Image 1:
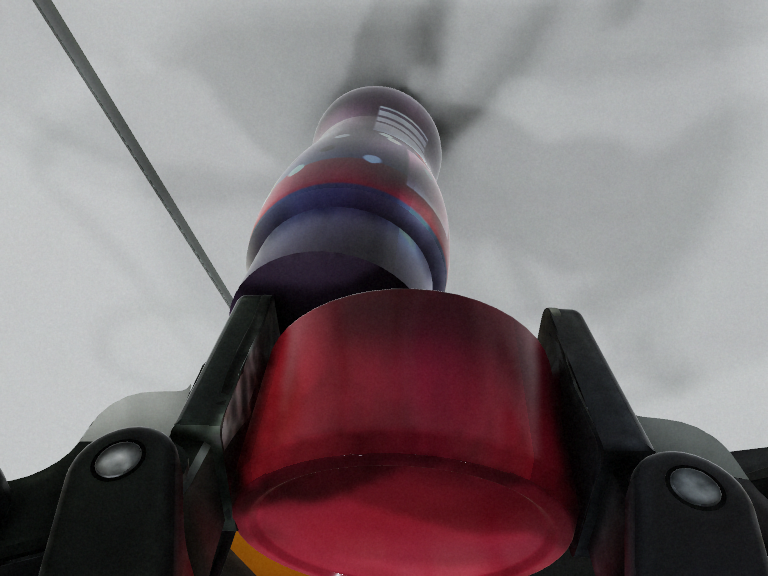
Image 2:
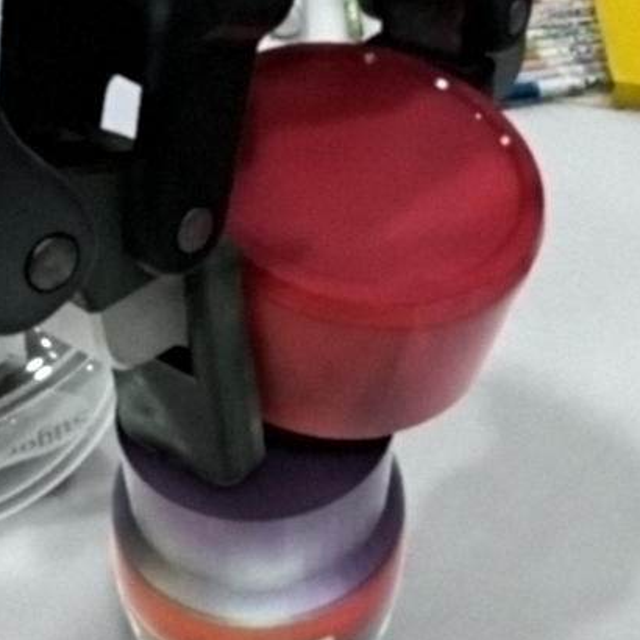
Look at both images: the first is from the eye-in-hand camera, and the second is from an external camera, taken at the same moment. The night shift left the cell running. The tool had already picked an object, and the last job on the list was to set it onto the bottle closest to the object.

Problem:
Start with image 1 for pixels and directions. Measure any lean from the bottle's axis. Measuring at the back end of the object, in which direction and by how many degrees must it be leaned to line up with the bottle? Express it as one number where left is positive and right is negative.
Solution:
+2°

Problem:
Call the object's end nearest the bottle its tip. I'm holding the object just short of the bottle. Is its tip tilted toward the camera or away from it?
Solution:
Toward the camera.

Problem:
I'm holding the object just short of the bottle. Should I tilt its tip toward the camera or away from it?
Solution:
Away from the camera.

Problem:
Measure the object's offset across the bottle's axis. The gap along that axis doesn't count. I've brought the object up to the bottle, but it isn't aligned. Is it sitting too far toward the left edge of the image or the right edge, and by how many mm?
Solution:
The right edge, 16.2 mm

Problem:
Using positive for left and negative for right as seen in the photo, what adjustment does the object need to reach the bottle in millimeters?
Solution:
+16.2 mm
